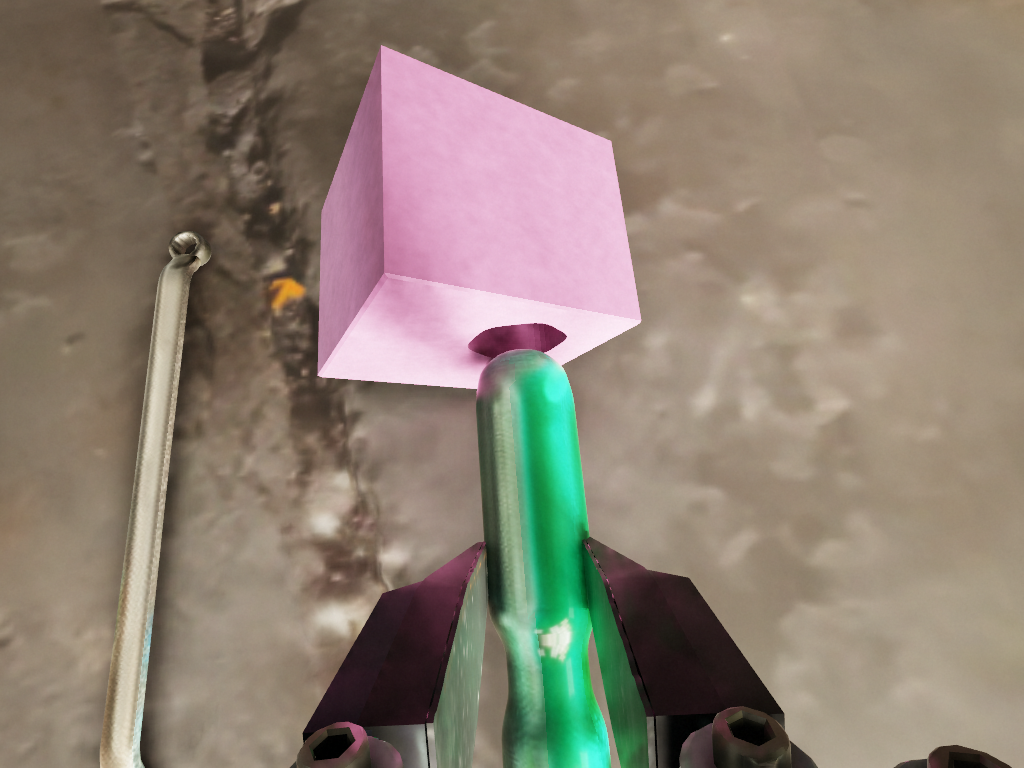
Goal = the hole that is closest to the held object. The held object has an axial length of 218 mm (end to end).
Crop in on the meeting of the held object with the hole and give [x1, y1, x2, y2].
[360, 220, 820, 680]
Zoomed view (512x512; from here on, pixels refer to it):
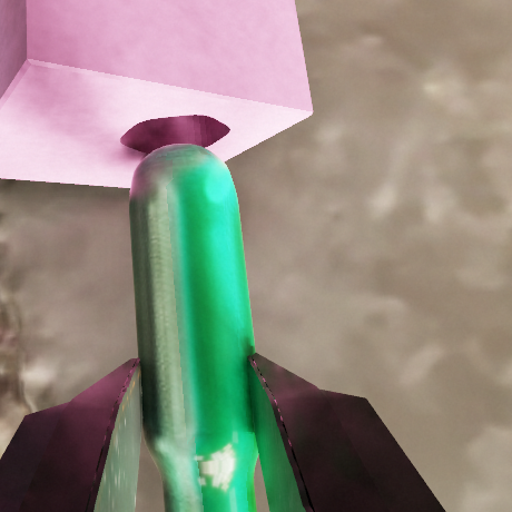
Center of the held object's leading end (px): (177, 147)
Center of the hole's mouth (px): (174, 135)
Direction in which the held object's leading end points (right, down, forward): [-0.08, -0.96, 0.27]
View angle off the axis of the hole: 69°
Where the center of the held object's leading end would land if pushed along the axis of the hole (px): (176, 139)
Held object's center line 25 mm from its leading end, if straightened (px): (189, 270)

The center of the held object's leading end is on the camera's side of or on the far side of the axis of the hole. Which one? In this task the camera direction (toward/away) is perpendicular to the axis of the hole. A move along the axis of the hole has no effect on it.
Far side

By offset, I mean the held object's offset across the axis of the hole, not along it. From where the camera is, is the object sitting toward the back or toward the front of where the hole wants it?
back

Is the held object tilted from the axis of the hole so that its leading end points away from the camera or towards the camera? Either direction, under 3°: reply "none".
none
